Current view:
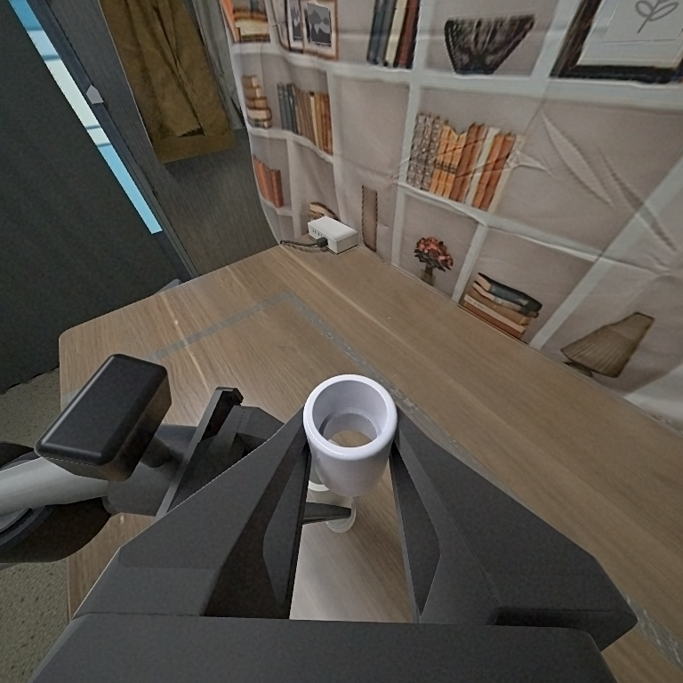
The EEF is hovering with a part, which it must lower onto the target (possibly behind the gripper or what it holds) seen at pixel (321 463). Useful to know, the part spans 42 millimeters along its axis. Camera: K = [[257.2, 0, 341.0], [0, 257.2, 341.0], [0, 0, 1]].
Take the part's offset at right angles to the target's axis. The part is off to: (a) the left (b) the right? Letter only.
b
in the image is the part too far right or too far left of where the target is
too far right
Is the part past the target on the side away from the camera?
No
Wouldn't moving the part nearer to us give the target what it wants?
No
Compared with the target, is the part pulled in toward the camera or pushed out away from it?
Pulled in
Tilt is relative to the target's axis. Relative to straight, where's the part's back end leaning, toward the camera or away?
It's leaning away from the camera.
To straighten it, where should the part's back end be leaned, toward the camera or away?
It should be leaned toward the camera.
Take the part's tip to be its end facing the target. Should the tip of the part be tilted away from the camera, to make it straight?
Yes
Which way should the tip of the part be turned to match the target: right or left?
Right
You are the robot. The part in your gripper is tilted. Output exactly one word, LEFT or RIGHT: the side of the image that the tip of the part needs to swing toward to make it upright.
RIGHT
